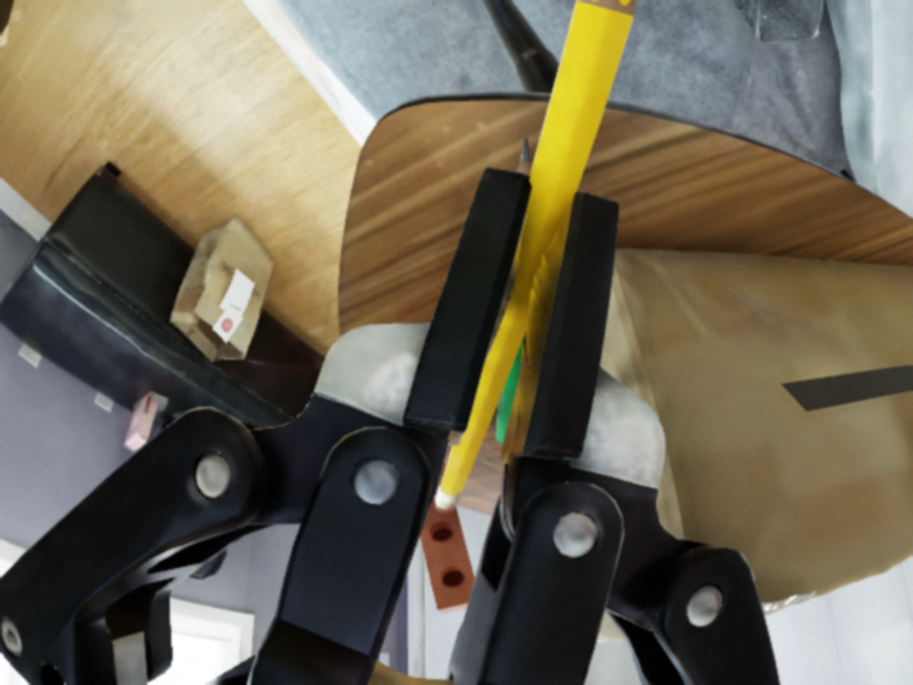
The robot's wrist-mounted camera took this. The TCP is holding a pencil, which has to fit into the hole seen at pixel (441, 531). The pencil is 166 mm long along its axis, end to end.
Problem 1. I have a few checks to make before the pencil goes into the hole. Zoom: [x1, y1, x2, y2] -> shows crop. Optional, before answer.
[370, 440, 520, 590]
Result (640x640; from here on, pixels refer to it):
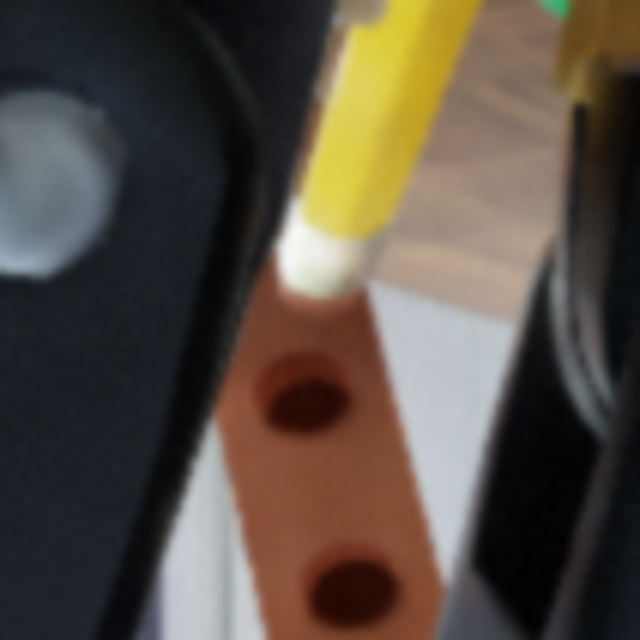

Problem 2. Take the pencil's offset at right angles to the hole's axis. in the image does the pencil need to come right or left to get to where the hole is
left

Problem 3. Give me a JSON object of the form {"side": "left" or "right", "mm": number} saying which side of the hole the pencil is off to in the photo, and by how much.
{"side": "right", "mm": 2.0}

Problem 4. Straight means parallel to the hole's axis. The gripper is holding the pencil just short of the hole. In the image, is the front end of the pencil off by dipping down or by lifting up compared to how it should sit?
down

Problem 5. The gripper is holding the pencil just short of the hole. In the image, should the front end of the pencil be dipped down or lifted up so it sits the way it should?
up

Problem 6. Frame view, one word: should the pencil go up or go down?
down

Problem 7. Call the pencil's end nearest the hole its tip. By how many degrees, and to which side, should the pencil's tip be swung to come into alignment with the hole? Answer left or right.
11 degrees, right

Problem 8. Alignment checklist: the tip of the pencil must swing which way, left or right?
right
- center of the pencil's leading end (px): (317, 284)
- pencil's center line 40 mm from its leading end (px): (392, 69)
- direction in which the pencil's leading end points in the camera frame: [-0.14, 0.64, 0.75]
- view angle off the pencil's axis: 21 degrees
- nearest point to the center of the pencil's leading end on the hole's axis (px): (291, 363)
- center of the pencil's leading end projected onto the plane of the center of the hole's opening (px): (326, 318)
